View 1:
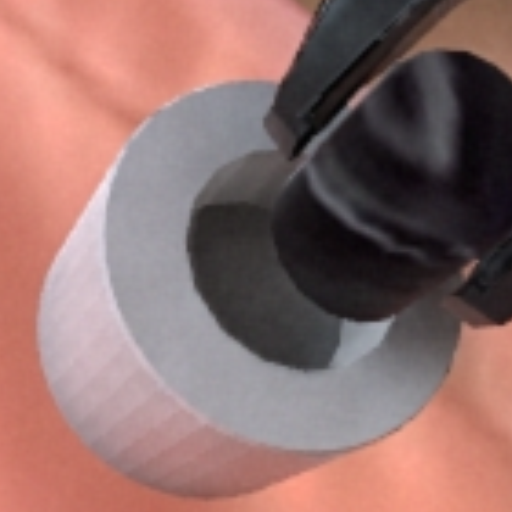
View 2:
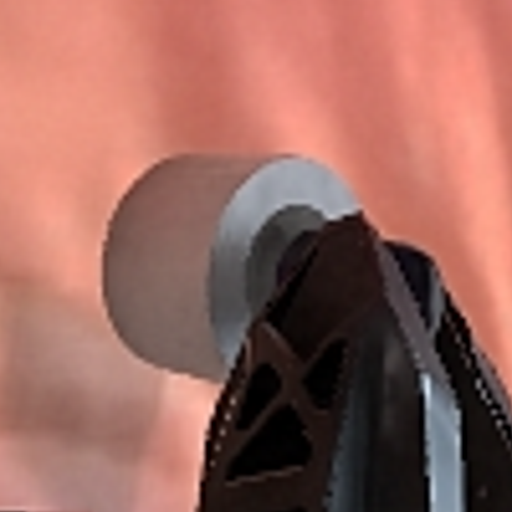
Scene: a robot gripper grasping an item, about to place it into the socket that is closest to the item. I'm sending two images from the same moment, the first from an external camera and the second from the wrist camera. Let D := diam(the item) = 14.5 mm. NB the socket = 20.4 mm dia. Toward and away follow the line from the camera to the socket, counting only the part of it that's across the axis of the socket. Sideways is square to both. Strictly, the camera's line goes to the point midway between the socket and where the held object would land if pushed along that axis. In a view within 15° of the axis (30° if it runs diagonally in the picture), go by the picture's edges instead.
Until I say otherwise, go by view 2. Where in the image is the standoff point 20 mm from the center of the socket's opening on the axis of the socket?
(400, 288)
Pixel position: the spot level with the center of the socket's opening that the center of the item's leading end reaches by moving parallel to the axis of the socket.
(284, 276)
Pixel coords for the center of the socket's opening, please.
(295, 274)
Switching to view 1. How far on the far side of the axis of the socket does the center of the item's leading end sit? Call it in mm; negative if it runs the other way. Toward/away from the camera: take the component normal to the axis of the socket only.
1.5
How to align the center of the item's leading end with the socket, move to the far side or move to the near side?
Near side
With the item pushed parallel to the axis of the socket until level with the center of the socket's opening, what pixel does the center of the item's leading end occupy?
(323, 263)
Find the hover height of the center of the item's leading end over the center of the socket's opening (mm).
5.5
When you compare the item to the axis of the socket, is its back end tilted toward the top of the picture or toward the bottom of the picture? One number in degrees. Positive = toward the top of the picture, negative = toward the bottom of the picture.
1
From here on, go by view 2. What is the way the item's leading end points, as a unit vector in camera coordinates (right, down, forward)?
[-0.69, 0.03, 0.72]
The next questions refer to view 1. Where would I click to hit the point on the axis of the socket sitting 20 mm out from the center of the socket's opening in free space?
(416, 159)
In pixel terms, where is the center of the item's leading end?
(351, 241)
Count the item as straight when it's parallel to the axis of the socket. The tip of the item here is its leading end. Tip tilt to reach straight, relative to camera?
3° away from the camera.
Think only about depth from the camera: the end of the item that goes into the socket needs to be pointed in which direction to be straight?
Away from the camera
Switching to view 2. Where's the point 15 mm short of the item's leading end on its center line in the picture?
(391, 298)
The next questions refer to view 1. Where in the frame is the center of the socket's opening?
(299, 257)
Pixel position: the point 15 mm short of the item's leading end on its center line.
(449, 156)
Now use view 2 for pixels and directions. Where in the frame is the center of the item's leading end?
(311, 280)
